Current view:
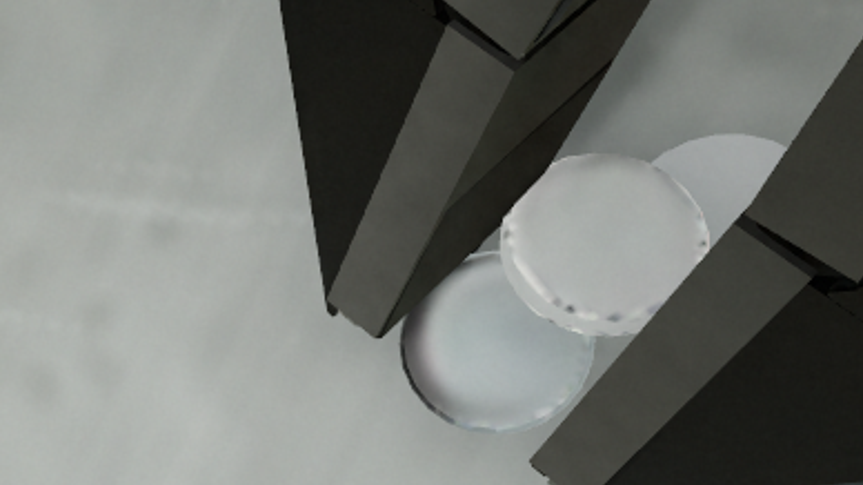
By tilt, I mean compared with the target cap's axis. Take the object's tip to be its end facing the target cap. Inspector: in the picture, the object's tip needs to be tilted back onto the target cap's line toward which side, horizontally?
Right
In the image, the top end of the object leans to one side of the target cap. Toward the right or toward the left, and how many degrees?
Toward the right, 9°
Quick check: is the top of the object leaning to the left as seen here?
No.
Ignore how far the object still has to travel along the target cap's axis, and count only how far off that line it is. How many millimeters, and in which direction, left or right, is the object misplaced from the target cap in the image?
10.2 mm, right
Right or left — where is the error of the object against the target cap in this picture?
Right
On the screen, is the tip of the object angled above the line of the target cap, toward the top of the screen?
No
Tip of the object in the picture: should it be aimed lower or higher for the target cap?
higher
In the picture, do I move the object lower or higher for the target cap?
Move it lower in the picture.
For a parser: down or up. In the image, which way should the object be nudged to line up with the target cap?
down
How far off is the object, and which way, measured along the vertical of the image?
8.1 mm toward the top
